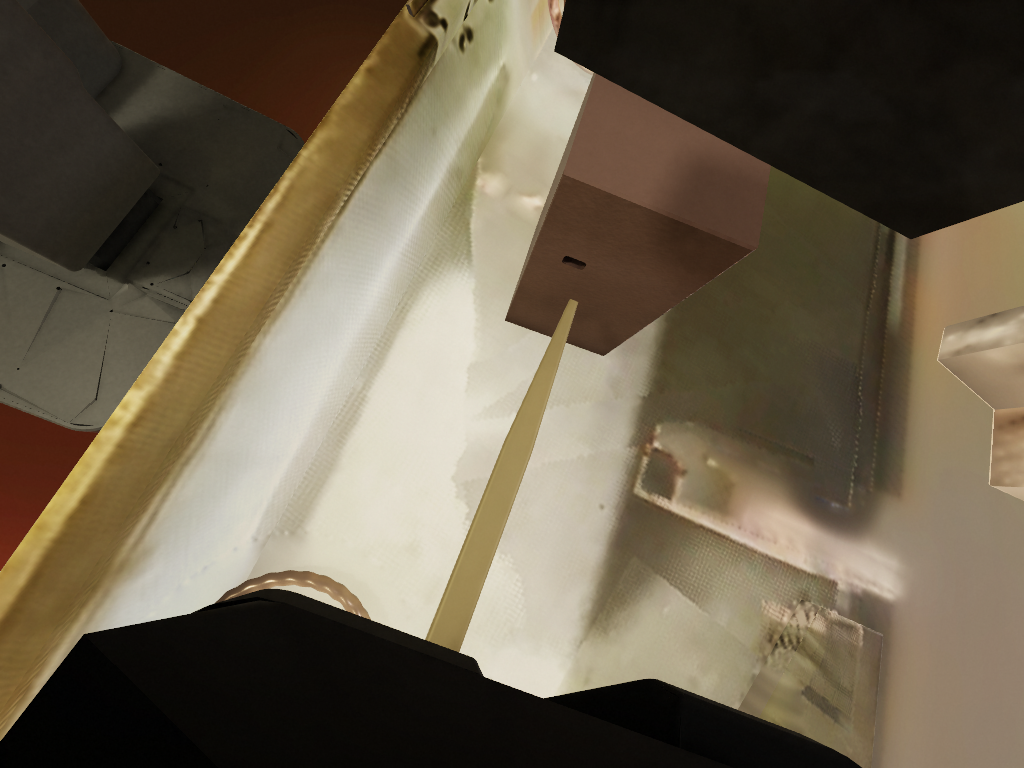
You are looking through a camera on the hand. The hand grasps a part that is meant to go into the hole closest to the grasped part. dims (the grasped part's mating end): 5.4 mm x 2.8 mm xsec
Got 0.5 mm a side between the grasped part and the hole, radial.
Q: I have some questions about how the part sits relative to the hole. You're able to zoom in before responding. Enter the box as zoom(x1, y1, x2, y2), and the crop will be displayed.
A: zoom(490, 210, 670, 390)
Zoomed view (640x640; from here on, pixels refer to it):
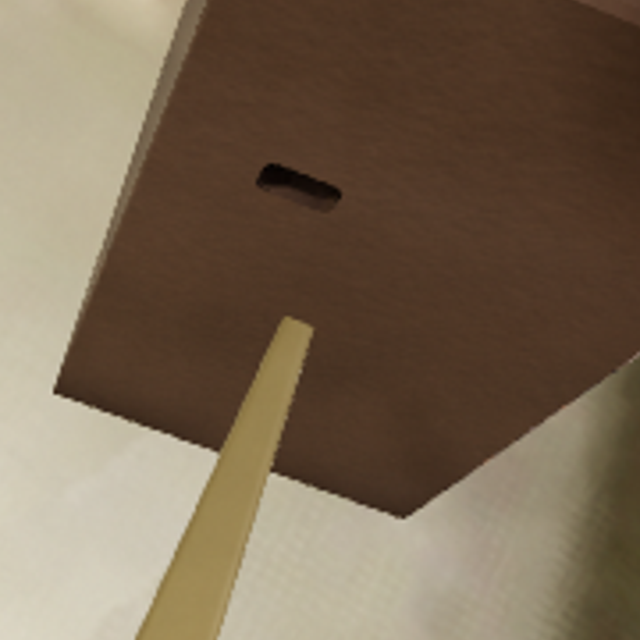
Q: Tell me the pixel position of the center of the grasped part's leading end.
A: [296, 326]
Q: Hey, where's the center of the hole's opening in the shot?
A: [298, 188]
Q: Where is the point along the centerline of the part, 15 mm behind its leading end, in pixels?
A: [231, 498]
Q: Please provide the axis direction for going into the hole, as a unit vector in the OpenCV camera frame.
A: [0.29, -0.92, 0.25]
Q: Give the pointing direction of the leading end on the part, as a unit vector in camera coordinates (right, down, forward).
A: [0.36, -0.90, 0.26]
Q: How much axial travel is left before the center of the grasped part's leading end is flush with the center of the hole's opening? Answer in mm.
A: 9.1 mm
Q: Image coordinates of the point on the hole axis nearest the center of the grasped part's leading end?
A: [267, 292]
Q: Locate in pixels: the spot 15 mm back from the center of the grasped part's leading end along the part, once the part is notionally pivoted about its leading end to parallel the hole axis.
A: [245, 503]
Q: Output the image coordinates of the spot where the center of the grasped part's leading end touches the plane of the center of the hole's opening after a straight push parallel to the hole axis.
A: [326, 224]
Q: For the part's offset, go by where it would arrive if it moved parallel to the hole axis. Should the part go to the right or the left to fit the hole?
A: It should go to the left.
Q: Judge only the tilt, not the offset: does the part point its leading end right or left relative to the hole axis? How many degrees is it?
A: 4° right
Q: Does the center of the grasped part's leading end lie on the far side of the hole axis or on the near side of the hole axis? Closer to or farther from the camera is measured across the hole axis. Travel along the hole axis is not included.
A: far side
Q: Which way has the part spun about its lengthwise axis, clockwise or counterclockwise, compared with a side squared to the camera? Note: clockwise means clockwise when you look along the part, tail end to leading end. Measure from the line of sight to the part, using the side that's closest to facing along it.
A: clockwise
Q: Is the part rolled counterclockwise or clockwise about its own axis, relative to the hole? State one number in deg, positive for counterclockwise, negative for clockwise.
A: +1
